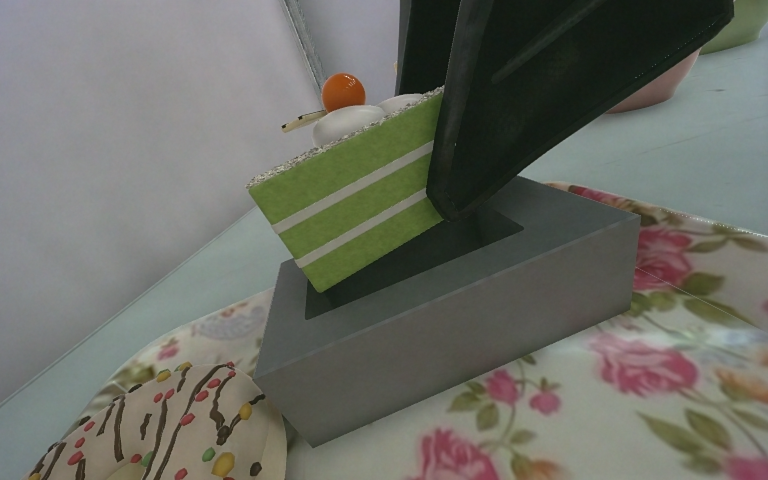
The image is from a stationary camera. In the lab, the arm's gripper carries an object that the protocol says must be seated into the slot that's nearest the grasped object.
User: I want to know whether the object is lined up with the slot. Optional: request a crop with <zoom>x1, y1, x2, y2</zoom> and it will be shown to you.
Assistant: <zoom>130, 0, 570, 440</zoom>
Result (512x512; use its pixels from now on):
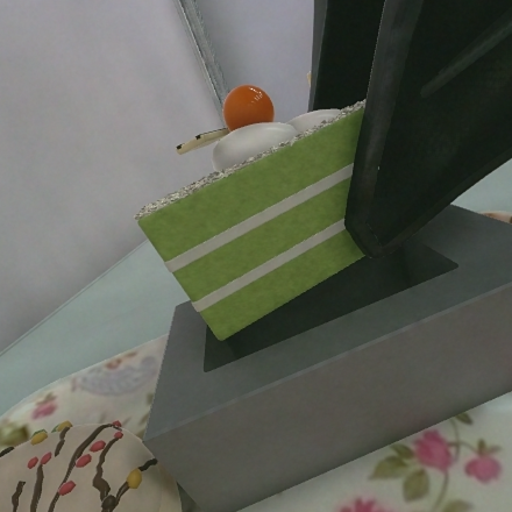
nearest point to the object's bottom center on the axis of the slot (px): (310, 271)
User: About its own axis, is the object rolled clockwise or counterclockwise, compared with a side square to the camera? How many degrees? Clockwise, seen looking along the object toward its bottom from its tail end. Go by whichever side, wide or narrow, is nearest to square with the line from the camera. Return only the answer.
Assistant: 15° counterclockwise
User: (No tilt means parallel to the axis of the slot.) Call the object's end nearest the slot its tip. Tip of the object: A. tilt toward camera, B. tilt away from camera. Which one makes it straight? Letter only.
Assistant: B
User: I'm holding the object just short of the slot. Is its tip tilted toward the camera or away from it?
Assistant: Toward the camera.
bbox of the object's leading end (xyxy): [207, 207, 435, 343]
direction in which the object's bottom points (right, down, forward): [0.40, 0.83, 0.40]
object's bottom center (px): (312, 262)
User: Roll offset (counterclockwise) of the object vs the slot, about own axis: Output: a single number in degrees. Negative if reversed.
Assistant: 10
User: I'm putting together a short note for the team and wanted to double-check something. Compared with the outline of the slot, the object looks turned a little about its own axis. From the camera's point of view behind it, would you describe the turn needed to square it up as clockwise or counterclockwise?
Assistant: Clockwise
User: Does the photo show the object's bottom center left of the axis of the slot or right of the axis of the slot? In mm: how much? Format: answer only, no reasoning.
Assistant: 1.3 mm right
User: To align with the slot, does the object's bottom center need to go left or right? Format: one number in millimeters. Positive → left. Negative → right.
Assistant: 1.3
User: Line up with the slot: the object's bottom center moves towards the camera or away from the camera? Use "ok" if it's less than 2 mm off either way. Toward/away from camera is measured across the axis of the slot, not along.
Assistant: towards
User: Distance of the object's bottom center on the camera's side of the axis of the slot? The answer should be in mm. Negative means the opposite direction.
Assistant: -5.1
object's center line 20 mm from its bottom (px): (282, 196)
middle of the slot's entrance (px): (317, 289)
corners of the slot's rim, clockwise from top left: (207, 307), (398, 229), (462, 265), (203, 374)
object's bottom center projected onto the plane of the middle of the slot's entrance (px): (318, 279)
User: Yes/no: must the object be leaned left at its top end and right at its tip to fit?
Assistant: no
